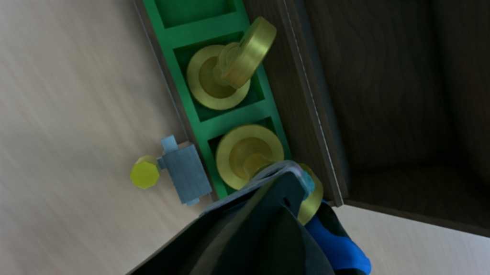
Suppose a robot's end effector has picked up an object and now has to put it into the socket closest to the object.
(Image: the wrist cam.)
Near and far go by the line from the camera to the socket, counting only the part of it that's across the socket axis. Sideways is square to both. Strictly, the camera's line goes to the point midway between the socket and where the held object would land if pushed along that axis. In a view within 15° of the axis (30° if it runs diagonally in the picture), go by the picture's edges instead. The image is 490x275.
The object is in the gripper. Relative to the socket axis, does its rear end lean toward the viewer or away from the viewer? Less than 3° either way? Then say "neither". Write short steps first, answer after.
Leading end at [249, 156]
50 mm back along its center line: [274, 188]
If it were straight, that would be at [289, 174]
The difference has a component of 7.3 px toward the viewer
At about 2.25 px/mm, that's 7.3 / 2.25 = 3.2 mm
Its rear end leans asin(3.2 / 50) = 4° that way, so its leading end points away from the viewer
So: toward
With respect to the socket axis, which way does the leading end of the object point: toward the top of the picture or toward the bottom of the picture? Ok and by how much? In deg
up, 8°
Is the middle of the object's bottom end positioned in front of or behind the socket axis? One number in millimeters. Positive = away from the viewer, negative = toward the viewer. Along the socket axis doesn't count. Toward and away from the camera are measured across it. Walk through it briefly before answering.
Leading end at [249, 156], socket at [251, 159]
Gap along the axis ≈ 5.8 mm
Pushed straight in, it lands at [246, 155]
Its miss has a component of 6.8 px toward the viewer
Scale that way ≈ 1.51 px/mm
Offset = 6.8 / 1.51 = 4.5 mm
So: -4.5
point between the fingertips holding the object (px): [287, 184]
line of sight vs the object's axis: 19°
